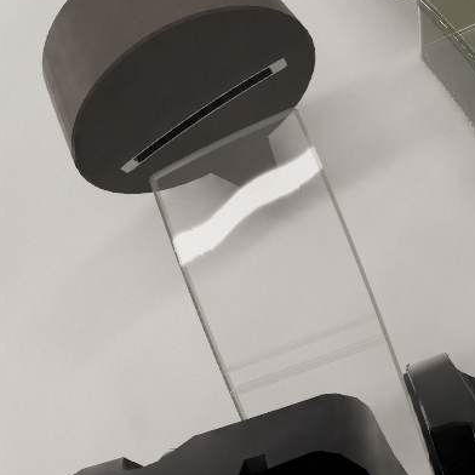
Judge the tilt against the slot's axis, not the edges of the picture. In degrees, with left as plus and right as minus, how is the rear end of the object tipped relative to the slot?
+9°
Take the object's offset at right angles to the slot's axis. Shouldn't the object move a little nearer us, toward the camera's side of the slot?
No
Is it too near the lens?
Yes
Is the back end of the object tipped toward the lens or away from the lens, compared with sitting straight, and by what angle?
Away from the lens, 7°
